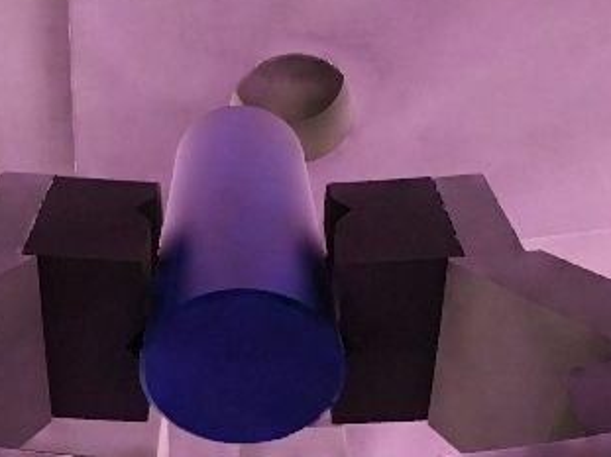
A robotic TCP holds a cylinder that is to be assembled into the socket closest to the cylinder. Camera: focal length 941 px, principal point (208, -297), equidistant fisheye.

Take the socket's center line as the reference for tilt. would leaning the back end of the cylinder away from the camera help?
yes
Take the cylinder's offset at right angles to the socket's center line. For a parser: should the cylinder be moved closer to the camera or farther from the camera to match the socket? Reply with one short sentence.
It should be moved closer to the camera.
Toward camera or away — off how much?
2 mm away from the camera.
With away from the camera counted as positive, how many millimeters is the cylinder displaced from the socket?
2 mm
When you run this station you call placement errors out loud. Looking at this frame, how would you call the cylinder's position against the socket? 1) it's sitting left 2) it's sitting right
1
